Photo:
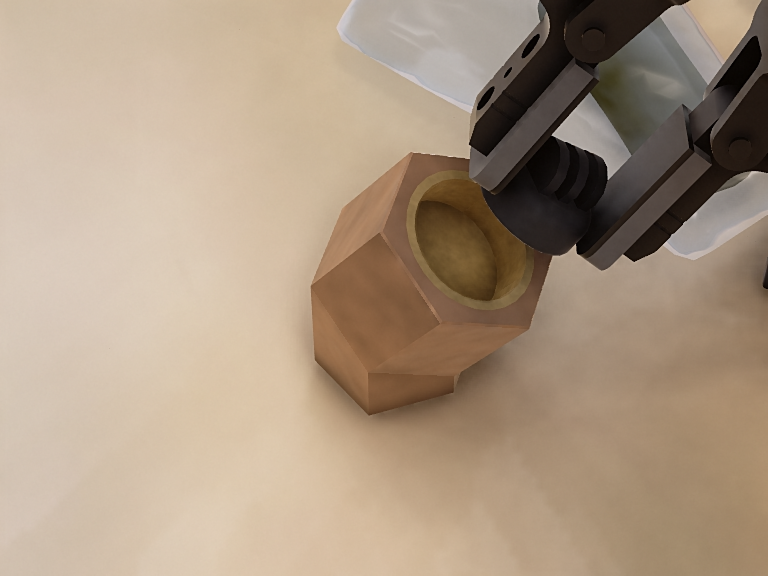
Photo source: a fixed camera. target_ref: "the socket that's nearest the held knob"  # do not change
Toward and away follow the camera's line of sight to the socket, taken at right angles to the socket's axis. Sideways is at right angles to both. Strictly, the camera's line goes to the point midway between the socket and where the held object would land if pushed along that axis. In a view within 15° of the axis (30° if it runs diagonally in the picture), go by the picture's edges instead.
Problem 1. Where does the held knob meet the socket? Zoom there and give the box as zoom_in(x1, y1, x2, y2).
zoom_in(390, 80, 650, 340)
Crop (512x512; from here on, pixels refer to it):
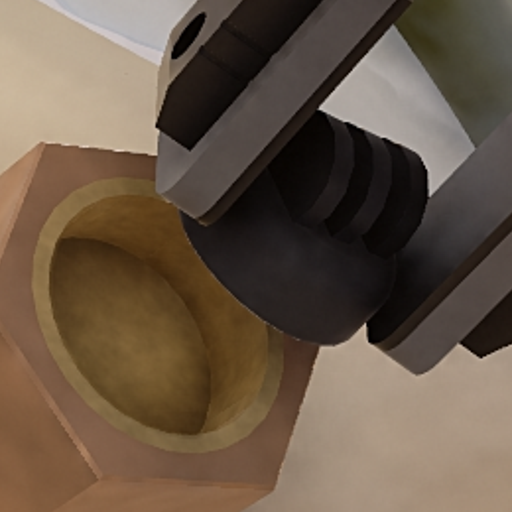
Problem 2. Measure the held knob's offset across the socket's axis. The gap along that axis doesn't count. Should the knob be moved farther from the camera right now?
No
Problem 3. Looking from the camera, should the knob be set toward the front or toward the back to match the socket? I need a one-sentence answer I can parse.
It should be set toward the front.
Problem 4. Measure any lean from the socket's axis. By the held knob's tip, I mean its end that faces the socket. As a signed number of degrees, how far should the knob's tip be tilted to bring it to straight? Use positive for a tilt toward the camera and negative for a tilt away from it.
-22°
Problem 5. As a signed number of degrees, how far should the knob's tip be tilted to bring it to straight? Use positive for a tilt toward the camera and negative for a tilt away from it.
-22°
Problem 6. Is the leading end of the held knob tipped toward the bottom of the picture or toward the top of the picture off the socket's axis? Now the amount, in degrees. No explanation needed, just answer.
down, 10 degrees
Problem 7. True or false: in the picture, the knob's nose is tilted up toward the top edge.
False
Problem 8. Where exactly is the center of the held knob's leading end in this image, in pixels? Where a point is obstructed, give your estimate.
[264, 263]
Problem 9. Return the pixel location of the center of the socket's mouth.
[160, 313]
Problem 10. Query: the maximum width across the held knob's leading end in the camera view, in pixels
228 px
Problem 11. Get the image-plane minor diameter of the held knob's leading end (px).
93 px
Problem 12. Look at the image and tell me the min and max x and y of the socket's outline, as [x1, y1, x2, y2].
[48, 194, 268, 434]
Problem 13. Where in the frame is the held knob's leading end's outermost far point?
[307, 241]
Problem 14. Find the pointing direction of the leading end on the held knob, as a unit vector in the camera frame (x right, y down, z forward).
[-0.59, 0.65, 0.48]
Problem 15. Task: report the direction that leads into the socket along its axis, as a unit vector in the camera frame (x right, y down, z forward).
[-0.51, 0.37, 0.78]
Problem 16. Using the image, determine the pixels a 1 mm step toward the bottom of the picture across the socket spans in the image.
8.5
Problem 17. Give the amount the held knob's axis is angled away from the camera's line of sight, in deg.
66 degrees
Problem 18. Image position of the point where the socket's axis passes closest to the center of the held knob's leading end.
[202, 283]
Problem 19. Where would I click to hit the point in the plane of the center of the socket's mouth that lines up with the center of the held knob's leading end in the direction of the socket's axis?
[221, 293]
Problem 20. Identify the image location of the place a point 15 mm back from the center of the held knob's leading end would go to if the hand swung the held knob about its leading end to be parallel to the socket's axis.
[337, 210]
